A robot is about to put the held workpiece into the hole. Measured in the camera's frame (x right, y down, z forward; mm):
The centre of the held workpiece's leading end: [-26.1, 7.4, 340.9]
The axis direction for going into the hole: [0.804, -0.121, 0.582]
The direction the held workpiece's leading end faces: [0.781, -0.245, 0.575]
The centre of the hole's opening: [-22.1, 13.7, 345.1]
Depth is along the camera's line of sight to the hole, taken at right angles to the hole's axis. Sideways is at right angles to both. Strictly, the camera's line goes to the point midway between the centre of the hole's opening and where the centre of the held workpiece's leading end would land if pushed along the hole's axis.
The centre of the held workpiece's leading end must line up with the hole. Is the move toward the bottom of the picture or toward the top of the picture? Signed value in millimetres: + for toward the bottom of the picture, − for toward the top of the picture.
+6.8

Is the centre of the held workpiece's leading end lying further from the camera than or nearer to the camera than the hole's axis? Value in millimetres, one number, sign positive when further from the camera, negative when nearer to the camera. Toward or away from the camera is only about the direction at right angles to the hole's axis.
-1.8

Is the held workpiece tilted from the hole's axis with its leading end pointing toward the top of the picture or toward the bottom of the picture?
up
